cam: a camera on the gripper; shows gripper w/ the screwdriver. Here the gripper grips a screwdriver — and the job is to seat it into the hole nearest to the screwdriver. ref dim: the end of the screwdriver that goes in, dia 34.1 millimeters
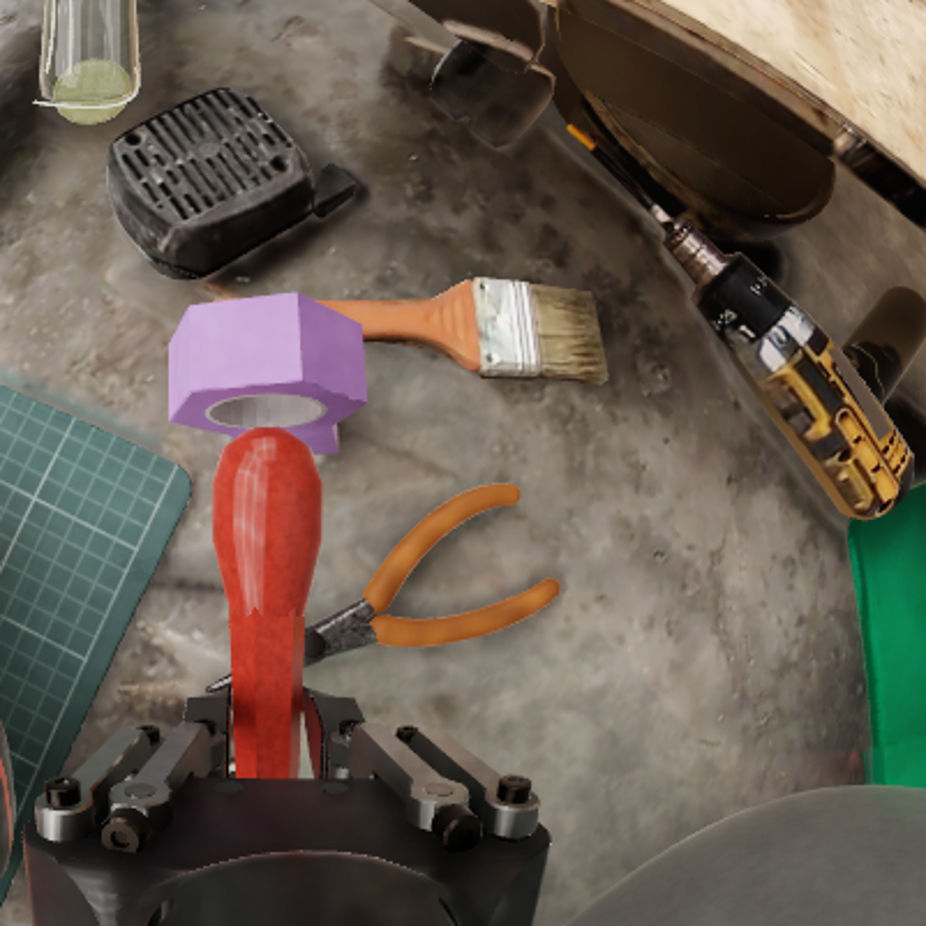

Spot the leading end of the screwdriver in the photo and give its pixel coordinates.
[266, 432]
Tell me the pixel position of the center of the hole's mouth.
[265, 412]
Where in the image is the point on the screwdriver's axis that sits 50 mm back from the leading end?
[267, 591]
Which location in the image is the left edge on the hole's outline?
[209, 414]
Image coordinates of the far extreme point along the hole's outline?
[266, 427]
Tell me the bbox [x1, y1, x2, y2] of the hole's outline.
[209, 395, 321, 427]
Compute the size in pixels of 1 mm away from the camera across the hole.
0.8
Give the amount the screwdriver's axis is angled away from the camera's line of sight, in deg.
75.7°
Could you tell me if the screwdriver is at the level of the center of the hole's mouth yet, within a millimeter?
No
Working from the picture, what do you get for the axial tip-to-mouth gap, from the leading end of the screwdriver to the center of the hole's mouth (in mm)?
13.6 mm
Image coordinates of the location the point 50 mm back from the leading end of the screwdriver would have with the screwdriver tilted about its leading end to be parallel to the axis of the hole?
[272, 591]
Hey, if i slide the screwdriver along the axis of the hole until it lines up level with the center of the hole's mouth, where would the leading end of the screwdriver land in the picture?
[265, 391]
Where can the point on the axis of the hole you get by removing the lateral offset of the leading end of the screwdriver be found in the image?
[267, 450]
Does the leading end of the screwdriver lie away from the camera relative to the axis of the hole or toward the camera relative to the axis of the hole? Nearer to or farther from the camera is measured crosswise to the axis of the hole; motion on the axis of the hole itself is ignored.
Toward
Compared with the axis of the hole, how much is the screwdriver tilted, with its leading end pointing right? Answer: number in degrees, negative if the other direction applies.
+1.7
